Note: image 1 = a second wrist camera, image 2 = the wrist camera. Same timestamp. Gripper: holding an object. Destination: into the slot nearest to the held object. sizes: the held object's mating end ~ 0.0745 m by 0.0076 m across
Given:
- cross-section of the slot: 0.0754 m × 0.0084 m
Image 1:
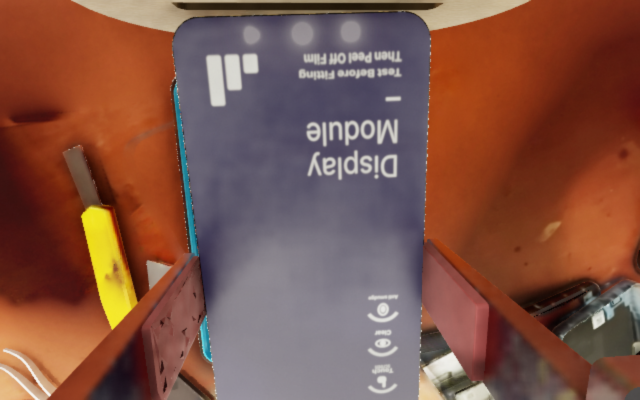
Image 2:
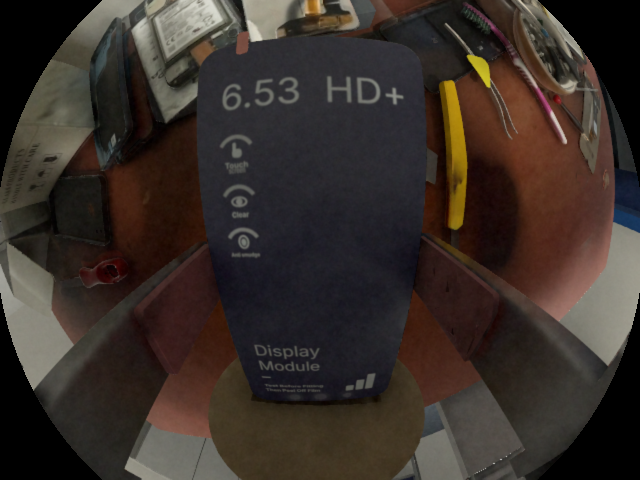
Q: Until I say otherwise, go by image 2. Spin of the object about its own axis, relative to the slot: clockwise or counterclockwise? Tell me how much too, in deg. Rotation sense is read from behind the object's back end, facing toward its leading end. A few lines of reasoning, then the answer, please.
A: Across its leading end, its midline runs from [262, 395] to [377, 391]
Matched to the slot, that would run from [262, 393] to [378, 392]
So it's rolled about 2° counterclockwise
=> 2 deg counterclockwise

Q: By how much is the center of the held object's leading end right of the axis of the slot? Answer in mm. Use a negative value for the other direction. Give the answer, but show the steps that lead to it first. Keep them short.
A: Leading end at [320, 396], slot at [315, 399]
Gap along the axis ≈ 2.2 mm
Pushed straight in, it lands at [320, 398]
Its miss has a component of 4.2 px right
Scale that way ≈ 1.75 px/mm
Offset = 4.2 / 1.75 = 2.4 mm
=> 2.4

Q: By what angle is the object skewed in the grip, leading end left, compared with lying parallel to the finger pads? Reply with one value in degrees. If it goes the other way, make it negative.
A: 0

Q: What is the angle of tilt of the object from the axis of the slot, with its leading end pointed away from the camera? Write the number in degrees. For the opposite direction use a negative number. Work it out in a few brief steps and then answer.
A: If it were straight, the object would be seen about 32° from end-on
It's seen about 31° from end-on
Its back end leans 32 - 31 = 1° closer to the camera, so its leading end points farther from the camera
=> 1

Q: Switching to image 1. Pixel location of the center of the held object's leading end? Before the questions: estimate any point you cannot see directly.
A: [302, 15]

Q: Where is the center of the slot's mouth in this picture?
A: [310, 6]

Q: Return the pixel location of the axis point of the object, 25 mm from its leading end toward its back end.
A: [306, 104]

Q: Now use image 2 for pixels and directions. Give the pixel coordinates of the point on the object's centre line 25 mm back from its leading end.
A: [319, 371]

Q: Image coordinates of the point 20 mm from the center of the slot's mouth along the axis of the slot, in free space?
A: [315, 380]

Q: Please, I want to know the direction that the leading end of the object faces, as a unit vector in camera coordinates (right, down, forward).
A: [0.02, 0.95, 0.32]

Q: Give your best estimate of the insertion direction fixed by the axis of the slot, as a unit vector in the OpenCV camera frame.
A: [0.00, 0.95, 0.31]

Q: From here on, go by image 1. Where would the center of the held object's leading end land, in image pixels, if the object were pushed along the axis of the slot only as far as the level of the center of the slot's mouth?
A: [302, 7]
